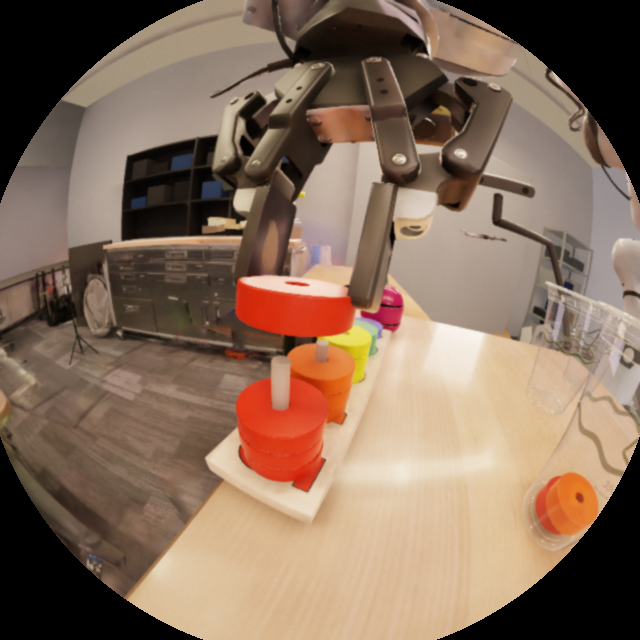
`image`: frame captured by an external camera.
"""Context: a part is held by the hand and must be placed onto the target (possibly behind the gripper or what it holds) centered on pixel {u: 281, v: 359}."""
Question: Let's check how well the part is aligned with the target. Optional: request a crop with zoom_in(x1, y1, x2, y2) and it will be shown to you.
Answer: zoom_in(210, 250, 380, 420)
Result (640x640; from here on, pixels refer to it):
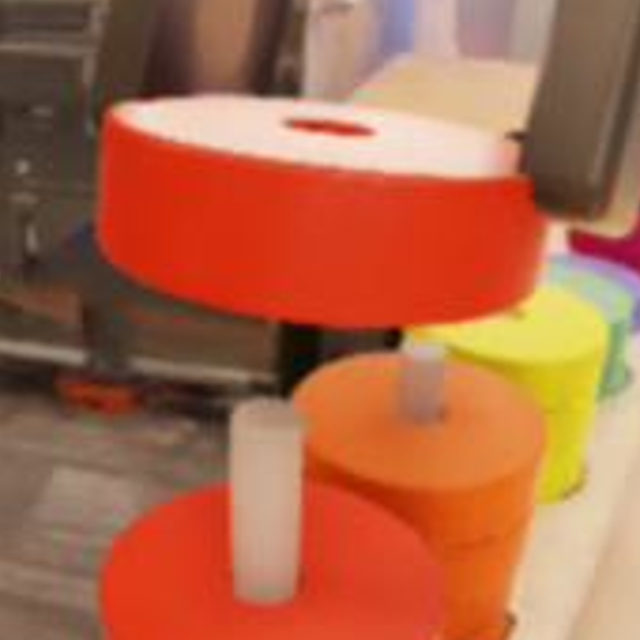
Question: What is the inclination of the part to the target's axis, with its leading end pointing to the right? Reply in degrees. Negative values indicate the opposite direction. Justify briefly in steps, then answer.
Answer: Leading end at (318, 249)
10 mm back along its center line: (332, 130)
If it were straight, that would be at (326, 132)
The difference has a component of 6.1 px to the right
At about 12.47 px/mm, that's 6.1 / 12.47 = 0.5 mm
Its upper end leans asin(0.5 / 10) = 3° that way, so its leading end points to the left
Final answer: -3
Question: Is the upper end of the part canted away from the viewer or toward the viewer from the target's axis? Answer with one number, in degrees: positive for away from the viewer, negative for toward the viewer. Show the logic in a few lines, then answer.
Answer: If it were straight, the part would be seen about 69° from end-on
It's seen about 74° from end-on
Its upper end leans 74 - 69 = 5° away from the viewer, so its leading end points toward the viewer
Final answer: 5
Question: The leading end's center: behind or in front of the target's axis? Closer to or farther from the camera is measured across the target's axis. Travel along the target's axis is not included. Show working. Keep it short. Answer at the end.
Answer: Leading end at (318, 249), target at (267, 413)
Gap along the axis ≈ 17.1 mm
Pushed straight on, it lands at (308, 424)
Its miss has a component of 8.6 px toward the viewer
Scale that way ≈ 5.72 px/mm
Offset = 8.6 / 5.72 = 1.5 mm
Final answer: in front
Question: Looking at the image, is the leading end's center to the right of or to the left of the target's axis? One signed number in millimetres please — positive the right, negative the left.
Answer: 3.8
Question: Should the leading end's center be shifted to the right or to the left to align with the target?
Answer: left
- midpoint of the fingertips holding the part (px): (348, 194)
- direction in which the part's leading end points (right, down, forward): [-0.14, 0.95, 0.27]
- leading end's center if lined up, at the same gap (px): (273, 240)
